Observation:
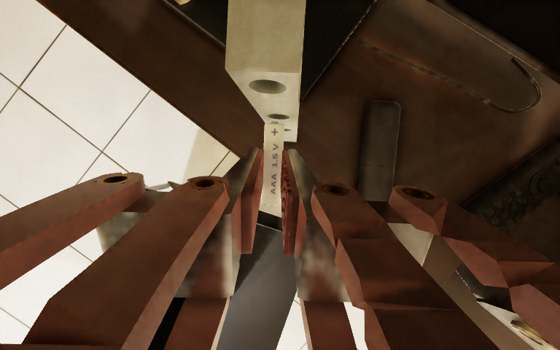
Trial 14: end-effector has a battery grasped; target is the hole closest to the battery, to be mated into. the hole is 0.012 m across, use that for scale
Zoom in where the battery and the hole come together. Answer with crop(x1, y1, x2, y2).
crop(230, 80, 330, 180)
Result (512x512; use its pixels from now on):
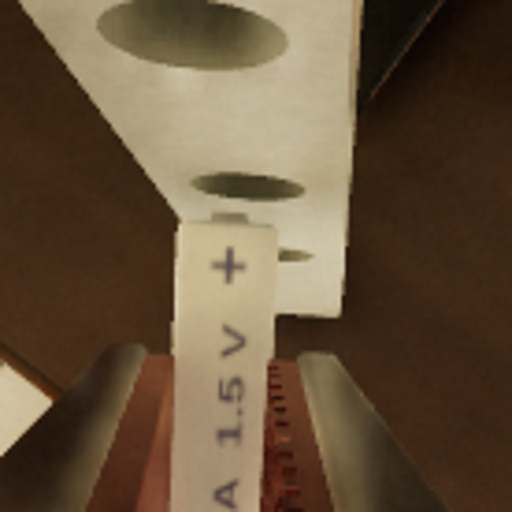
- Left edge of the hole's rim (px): (189, 183)
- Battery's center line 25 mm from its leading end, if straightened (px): (213, 460)
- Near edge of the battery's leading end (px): (229, 209)
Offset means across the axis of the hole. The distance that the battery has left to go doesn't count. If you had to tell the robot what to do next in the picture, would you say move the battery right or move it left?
I'd say move it right.
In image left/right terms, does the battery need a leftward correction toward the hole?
No
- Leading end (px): (230, 212)
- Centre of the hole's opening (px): (248, 187)
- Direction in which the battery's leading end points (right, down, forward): [0.06, -0.98, -0.20]
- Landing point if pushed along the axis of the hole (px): (231, 183)
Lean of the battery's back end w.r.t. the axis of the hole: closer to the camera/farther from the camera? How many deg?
Farther, 8°
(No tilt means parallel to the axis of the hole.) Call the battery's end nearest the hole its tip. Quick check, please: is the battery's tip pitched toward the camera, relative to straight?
Yes
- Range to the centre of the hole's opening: 11.0 cm
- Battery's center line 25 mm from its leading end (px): (217, 457)
